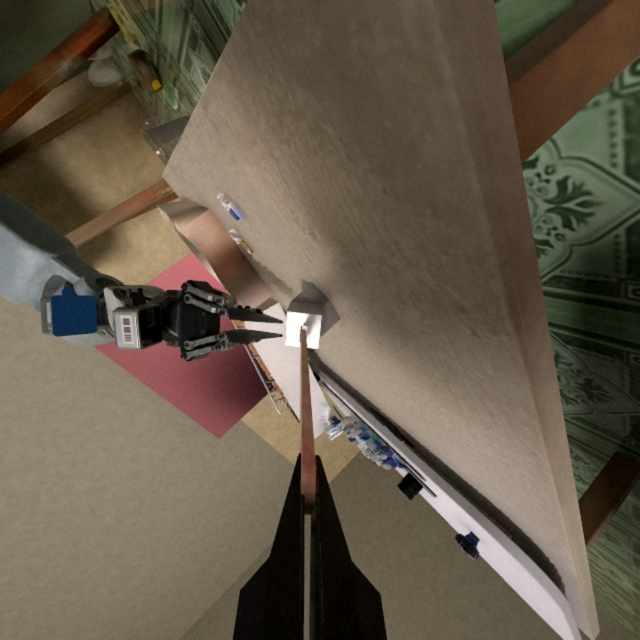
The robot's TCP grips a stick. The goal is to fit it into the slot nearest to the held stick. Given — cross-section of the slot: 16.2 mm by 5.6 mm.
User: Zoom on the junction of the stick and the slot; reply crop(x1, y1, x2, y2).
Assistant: crop(240, 300, 340, 400)
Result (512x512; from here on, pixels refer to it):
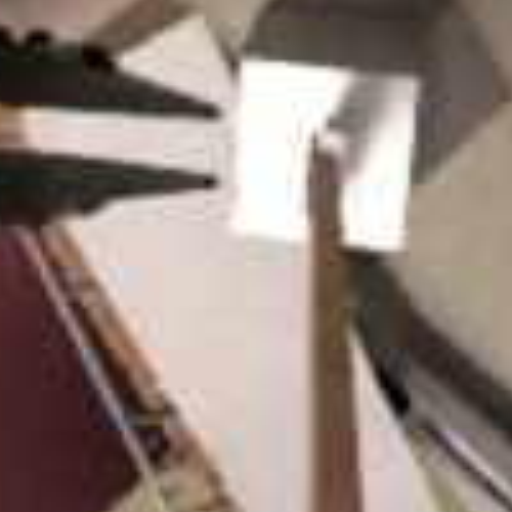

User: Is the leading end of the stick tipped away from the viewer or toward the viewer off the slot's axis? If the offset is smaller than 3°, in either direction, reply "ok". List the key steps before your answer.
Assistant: If it were straight, the stick would be seen about 28° from end-on
It's seen about 13° from end-on
Its tail end leans 28 - 13 = 15° toward the viewer, so its leading end points away from the viewer
Answer: away

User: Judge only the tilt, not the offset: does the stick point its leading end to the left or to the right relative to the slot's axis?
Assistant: left

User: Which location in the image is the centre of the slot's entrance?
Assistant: (324, 176)

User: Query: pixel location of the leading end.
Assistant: (322, 186)

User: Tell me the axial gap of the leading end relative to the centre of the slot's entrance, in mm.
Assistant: 2.7 mm
